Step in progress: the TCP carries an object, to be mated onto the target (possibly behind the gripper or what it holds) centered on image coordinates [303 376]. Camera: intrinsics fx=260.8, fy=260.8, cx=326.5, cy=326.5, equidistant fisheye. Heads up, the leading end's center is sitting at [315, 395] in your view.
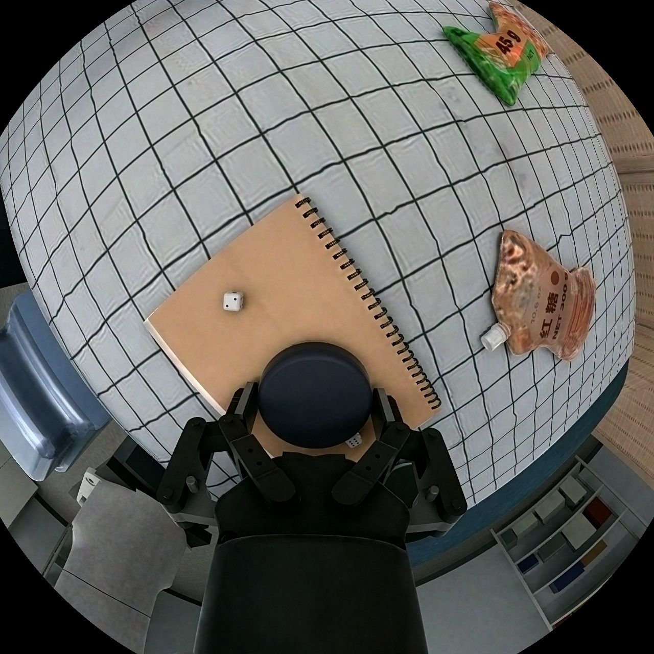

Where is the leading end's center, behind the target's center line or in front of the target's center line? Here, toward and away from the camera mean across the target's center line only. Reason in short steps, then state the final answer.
Leading end at [315, 395], target at [303, 376]
Gap along the axis ≈ 7.3 mm
Pushed straight on, it lands at [314, 390]
Its miss has a component of 14.3 px away from the viewer
Scale that way ≈ 1.2 px/mm
Offset = 14.3 / 1.2 = 11.9 mm
Answer: Behind
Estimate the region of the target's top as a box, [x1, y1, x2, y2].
[141, 186, 445, 491]
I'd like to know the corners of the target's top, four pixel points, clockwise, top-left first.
[141, 324], [303, 186], [445, 409], [308, 491]
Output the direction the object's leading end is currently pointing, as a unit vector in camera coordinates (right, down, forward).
[-0.03, -0.27, 0.96]
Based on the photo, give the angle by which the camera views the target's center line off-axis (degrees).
27
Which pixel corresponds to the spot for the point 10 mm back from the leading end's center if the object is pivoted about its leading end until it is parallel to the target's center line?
[315, 402]
